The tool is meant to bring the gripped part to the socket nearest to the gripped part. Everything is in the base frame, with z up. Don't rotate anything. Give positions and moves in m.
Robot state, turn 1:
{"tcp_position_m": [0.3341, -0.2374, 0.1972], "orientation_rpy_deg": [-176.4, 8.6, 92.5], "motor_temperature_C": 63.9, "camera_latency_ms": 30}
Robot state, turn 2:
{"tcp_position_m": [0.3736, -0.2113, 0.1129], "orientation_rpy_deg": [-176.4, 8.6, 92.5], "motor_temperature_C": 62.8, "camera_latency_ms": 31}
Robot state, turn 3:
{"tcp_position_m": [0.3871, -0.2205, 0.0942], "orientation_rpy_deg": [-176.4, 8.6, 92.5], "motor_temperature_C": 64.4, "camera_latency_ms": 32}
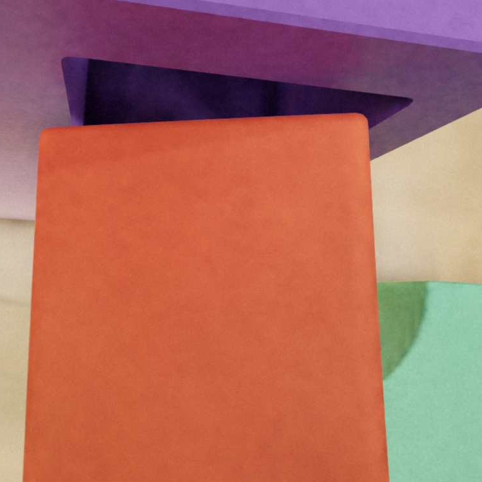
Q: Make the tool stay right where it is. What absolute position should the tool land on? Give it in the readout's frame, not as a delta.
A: [0.3871, -0.2205, 0.0942]

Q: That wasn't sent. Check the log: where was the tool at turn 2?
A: [0.3736, -0.2113, 0.1129]
